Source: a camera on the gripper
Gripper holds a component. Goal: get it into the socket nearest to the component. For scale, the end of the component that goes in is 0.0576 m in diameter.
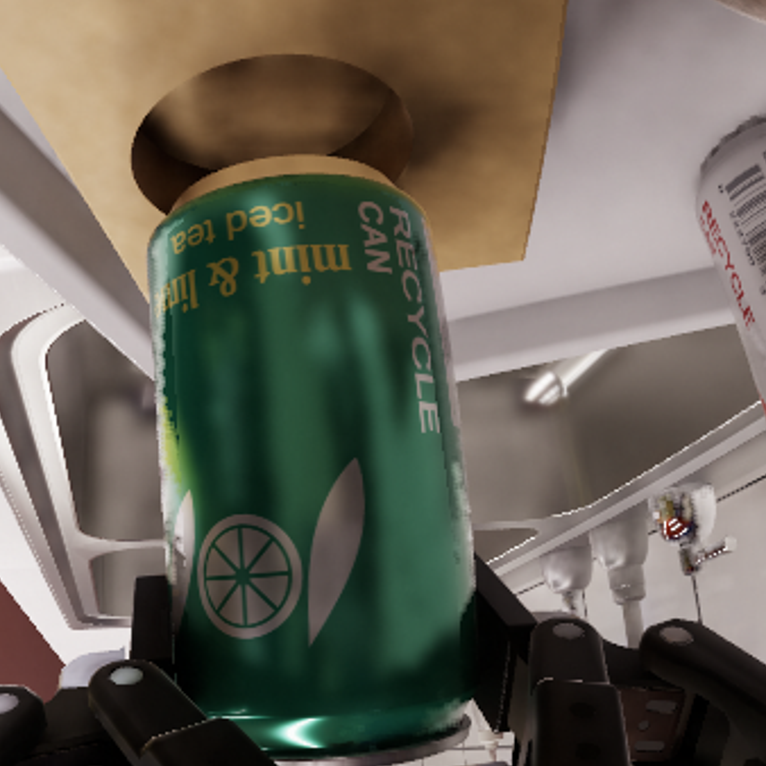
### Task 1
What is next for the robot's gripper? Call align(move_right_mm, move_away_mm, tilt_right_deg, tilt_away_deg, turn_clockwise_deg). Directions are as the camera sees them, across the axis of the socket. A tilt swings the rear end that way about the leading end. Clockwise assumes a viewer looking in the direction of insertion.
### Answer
align(-0.2, -2.9, 2, -11, 0)

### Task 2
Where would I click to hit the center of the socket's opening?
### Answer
[273, 157]

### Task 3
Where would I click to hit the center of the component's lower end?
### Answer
[284, 207]

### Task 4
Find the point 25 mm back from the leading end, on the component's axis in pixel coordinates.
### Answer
[298, 322]

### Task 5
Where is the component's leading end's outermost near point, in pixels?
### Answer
[273, 153]

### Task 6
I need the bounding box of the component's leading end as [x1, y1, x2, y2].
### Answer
[169, 152, 397, 252]

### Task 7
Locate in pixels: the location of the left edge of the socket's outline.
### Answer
[135, 181]

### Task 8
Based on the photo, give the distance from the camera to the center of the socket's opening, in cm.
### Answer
17.7 cm

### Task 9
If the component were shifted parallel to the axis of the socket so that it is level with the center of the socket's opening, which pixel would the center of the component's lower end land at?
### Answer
[276, 165]
